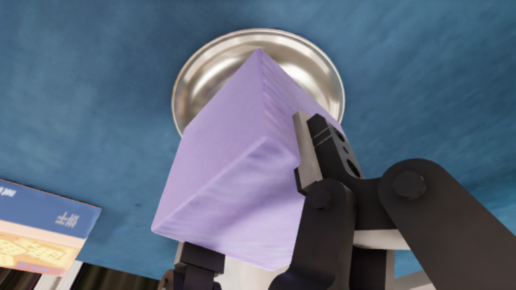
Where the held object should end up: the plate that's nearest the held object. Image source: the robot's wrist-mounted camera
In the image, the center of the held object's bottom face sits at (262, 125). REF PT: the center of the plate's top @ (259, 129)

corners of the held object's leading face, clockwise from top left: (259, 45), (340, 123), (265, 176), (184, 127)
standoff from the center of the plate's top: 24.8 mm
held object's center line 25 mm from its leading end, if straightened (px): (265, 152)
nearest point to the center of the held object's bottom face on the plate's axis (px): (261, 150)
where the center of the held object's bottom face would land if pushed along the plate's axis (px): (260, 105)
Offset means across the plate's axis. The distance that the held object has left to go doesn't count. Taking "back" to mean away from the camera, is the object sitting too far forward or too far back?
too far forward
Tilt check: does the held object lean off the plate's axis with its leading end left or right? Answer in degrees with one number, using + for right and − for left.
0.8
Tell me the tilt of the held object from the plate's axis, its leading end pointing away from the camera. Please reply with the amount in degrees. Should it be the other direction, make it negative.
-0.3
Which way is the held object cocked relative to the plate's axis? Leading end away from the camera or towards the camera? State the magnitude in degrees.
0.3° towards
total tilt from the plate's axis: 0.8°
